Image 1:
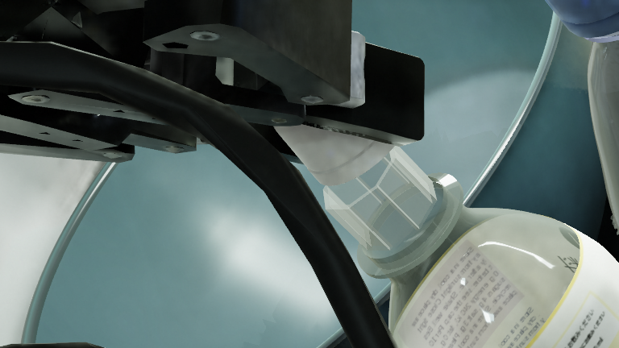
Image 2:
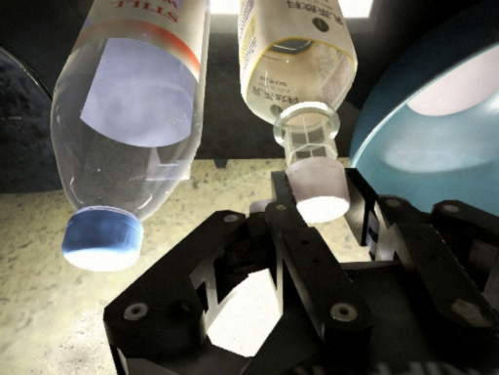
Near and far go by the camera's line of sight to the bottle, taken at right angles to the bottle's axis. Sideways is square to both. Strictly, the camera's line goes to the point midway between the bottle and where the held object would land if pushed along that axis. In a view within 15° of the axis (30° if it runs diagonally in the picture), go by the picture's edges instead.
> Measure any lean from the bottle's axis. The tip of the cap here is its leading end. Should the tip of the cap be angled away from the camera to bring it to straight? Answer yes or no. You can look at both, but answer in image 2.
yes

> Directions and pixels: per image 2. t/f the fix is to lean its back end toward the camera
true

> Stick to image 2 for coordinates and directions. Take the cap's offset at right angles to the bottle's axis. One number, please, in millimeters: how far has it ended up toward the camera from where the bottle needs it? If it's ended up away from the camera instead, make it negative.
-8.7 mm

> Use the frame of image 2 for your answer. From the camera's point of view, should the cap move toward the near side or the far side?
Toward the near side.

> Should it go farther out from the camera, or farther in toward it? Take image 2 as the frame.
Farther in toward the camera, 8.7 mm.
